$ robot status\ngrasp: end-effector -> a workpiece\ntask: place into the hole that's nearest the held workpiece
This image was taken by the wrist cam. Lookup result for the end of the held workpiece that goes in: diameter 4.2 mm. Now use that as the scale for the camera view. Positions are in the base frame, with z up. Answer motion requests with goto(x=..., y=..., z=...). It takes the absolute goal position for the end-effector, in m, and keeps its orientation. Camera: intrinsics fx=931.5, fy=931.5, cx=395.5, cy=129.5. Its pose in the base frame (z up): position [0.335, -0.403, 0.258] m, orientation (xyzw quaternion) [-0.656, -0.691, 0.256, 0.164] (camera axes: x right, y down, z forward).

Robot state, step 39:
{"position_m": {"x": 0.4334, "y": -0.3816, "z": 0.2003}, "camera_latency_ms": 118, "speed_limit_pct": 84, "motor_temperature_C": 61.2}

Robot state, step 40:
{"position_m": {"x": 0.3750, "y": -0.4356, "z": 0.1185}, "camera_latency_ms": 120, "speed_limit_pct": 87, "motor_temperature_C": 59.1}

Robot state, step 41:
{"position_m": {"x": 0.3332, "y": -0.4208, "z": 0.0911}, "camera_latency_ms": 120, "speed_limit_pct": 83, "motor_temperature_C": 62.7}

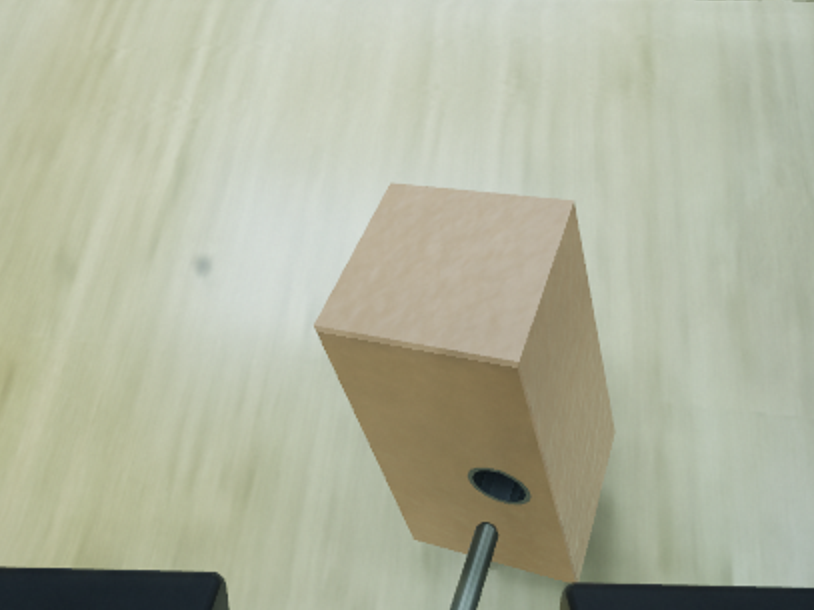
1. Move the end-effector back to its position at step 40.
goto(x=0.3750, y=-0.4356, z=0.1185)
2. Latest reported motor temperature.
62.7 C
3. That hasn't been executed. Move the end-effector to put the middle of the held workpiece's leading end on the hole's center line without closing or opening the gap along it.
goto(x=0.3332, y=-0.4214, z=0.0906)
